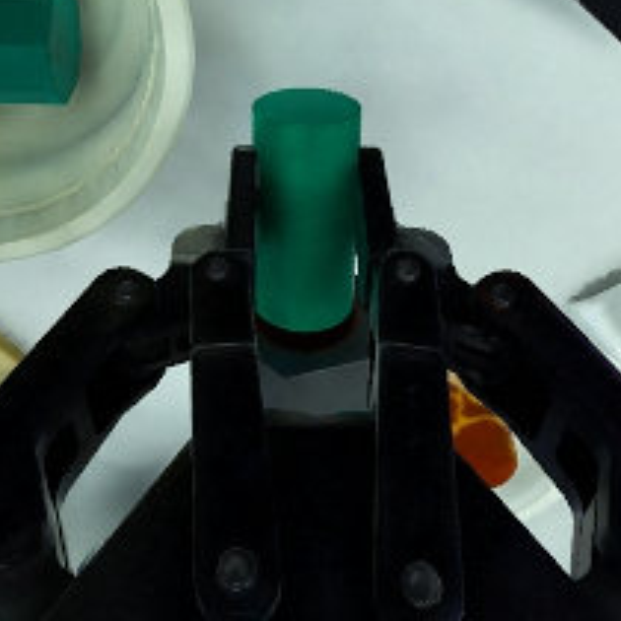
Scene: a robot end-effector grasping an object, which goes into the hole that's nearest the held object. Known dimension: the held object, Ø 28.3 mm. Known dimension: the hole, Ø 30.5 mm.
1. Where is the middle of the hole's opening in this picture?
(303, 308)
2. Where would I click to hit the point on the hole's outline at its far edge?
(305, 270)
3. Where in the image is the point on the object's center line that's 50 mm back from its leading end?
(306, 138)
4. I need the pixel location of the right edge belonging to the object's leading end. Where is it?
(352, 302)
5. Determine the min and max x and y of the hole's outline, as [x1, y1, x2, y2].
[250, 270, 356, 350]
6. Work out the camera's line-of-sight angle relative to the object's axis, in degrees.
54°
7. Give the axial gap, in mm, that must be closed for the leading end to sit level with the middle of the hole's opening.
3.6 mm
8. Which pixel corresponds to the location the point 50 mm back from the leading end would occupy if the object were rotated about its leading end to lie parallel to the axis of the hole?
(309, 154)
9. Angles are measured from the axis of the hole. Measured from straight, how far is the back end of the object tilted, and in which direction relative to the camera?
9°, away from the camera
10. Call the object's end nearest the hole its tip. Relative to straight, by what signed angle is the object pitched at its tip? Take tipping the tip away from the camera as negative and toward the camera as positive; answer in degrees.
+9°
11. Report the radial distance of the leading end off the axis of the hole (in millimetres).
0.7 mm
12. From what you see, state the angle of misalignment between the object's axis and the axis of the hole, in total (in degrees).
10°
